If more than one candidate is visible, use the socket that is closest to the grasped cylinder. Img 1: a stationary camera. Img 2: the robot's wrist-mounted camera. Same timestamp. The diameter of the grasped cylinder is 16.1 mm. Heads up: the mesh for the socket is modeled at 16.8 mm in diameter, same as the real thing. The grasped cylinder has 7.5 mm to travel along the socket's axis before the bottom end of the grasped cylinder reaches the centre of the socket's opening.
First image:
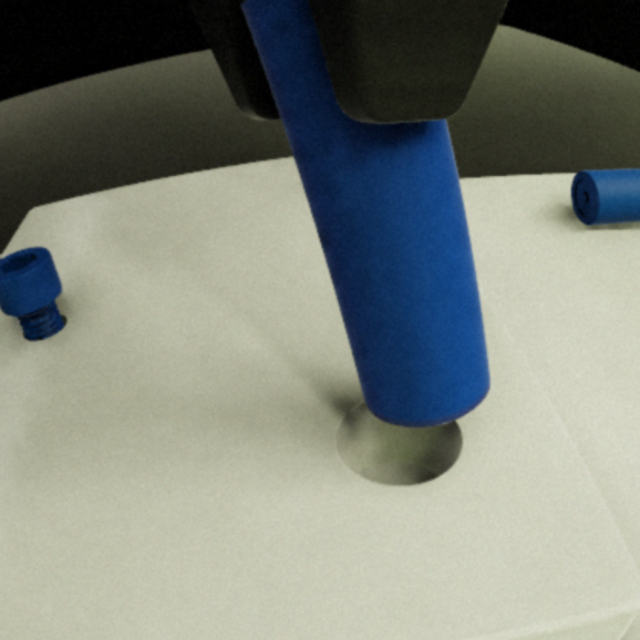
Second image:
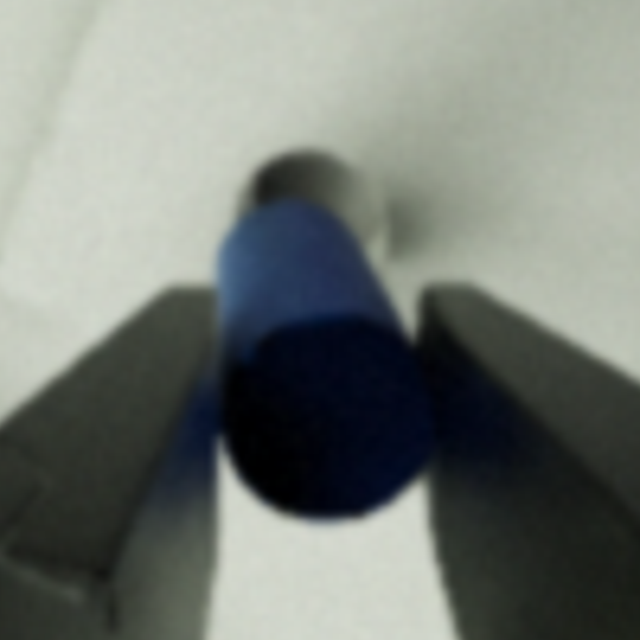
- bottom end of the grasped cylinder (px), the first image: [427, 389]
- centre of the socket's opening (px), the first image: [398, 436]
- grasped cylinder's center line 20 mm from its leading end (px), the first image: [396, 241]
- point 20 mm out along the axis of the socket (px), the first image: [399, 307]
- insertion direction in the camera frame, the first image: [0.17, 0.71, 0.68]
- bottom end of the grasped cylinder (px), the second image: [289, 273]
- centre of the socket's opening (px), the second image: [310, 224]
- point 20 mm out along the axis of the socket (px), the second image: [289, 281]
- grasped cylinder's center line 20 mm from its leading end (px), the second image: [303, 321]
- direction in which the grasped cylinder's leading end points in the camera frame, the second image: [-0.02, -0.26, 0.97]
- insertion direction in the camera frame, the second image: [0.16, -0.35, 0.92]
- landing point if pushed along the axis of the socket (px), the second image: [297, 253]
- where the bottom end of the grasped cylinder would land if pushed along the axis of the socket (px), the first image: [425, 432]

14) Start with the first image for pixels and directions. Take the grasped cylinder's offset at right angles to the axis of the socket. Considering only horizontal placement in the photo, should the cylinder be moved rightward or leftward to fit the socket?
It should be moved leftward.

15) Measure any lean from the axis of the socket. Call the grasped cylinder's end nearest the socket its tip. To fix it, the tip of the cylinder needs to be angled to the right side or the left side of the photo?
It needs to be angled to the left side.

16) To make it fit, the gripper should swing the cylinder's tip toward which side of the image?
Left

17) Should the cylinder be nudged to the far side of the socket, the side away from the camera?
No

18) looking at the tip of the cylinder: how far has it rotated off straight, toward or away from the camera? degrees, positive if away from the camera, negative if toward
-4°

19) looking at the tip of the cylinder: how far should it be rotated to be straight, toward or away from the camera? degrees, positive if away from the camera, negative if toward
+4°

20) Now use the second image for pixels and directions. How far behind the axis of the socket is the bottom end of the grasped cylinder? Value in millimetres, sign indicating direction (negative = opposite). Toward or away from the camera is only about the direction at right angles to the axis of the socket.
3.6
